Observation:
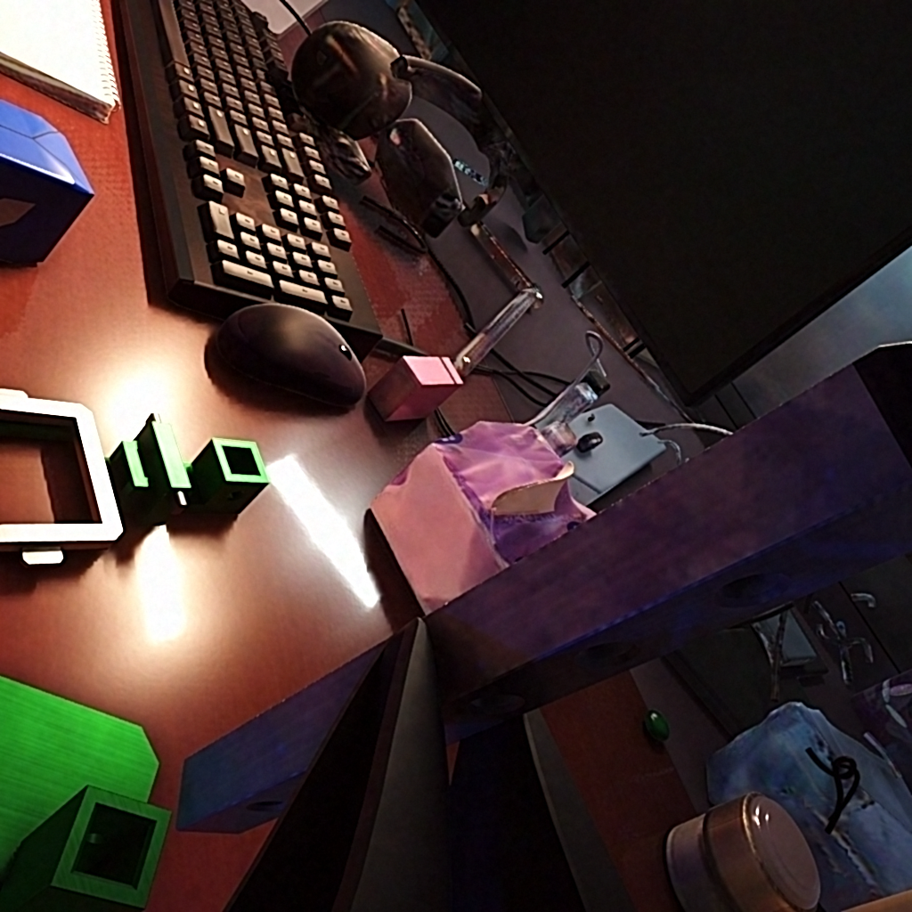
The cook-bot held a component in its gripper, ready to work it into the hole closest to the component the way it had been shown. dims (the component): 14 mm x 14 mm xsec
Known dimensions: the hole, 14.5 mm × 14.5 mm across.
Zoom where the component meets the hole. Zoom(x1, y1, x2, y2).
zoom(0, 502, 410, 912)
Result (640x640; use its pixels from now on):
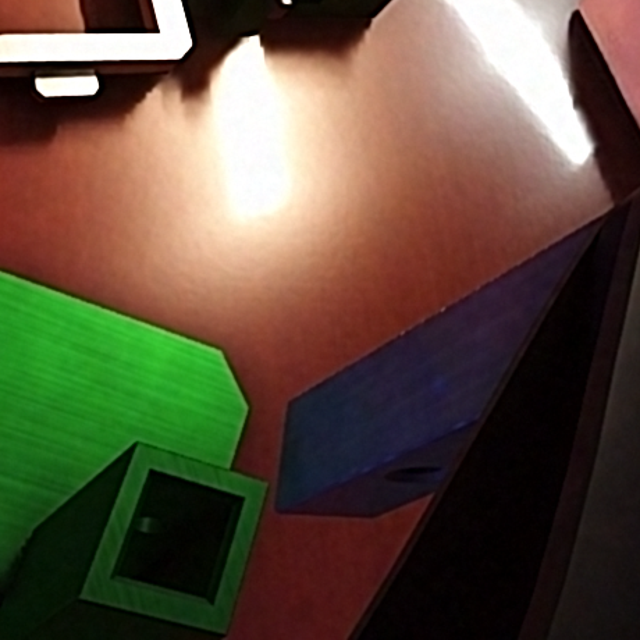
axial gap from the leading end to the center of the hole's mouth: 49 mm
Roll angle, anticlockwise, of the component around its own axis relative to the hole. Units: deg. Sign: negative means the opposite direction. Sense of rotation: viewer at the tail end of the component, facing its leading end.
12.1
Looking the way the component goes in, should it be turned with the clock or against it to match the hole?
With it
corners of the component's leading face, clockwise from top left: (282, 409), (369, 418), (361, 518), (268, 514)
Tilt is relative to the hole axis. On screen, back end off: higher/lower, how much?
Lower, 6.6°
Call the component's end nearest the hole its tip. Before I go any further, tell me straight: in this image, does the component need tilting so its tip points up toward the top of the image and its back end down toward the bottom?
No
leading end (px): (321, 463)
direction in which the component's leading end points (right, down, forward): [-0.65, 0.50, 0.57]
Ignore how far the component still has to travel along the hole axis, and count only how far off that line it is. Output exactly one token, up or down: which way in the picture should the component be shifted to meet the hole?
up
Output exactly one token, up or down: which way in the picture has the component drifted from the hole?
down
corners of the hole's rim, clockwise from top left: (151, 473), (241, 500), (210, 601), (114, 576)
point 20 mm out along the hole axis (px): (238, 495)
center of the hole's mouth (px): (180, 536)
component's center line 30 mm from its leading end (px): (435, 406)
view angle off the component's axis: 27.3°
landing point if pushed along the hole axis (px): (166, 572)
